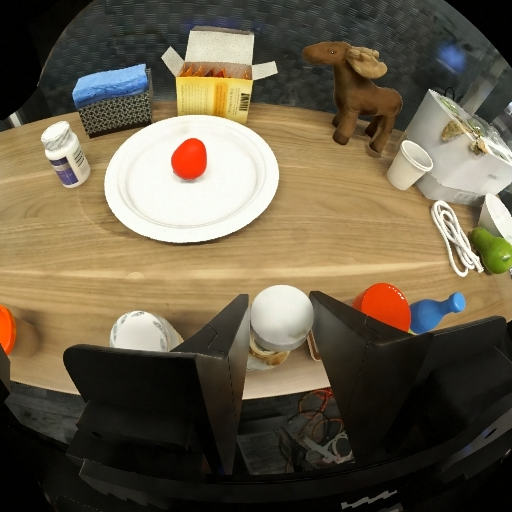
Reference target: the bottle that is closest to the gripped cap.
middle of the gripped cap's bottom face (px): [280, 322]
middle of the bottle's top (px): [269, 335]
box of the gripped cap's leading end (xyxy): [249, 294, 310, 352]
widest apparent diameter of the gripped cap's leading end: 62 px
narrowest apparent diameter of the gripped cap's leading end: 58 px
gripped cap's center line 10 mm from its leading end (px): [281, 314]
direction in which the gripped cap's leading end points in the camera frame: [0.02, 0.56, 0.83]
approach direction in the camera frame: [-0.16, 0.43, 0.89]
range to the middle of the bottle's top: 15.3 cm
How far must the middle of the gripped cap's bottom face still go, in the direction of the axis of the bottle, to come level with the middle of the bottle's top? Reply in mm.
Unclear from nearly end-on: probably 28 to 44 mm. A side view would settle it.
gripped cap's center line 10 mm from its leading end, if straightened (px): [286, 317]
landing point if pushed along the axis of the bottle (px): [263, 335]
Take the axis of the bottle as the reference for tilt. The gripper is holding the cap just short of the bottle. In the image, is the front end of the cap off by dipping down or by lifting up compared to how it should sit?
down
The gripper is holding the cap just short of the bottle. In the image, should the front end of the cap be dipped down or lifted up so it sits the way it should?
up
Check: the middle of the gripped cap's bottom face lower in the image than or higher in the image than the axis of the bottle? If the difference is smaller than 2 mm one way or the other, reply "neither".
neither
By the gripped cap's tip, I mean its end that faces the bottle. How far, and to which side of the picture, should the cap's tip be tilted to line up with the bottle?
10° to the left
